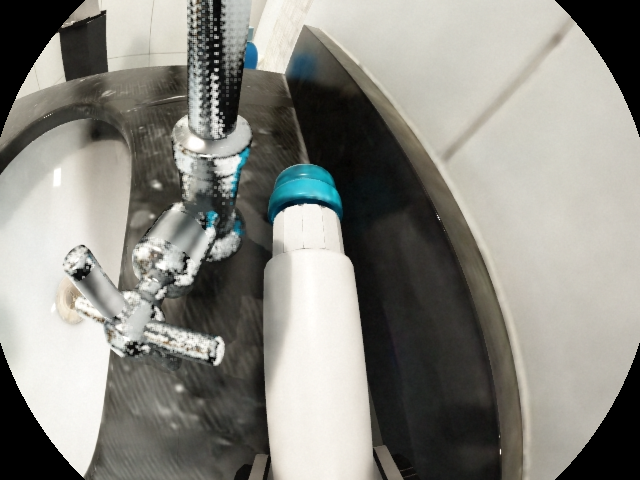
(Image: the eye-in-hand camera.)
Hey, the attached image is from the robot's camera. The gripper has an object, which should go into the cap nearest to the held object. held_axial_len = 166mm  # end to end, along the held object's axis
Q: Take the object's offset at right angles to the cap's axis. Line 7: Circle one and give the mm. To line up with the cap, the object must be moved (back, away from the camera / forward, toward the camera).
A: Back, away from the camera, 1.8 mm
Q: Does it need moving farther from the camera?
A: Yes.
